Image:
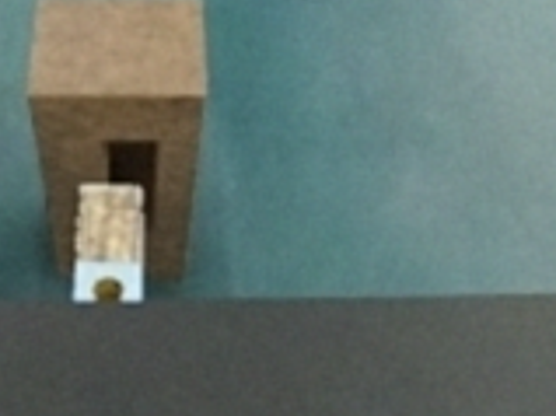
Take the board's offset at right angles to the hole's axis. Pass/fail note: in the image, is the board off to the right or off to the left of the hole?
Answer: Off to the left
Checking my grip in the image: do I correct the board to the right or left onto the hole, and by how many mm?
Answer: Right, 5.3 mm
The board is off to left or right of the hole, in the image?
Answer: Left
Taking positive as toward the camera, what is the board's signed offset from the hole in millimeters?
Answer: +8.4 mm
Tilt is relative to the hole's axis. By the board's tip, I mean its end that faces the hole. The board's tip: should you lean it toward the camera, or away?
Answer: toward
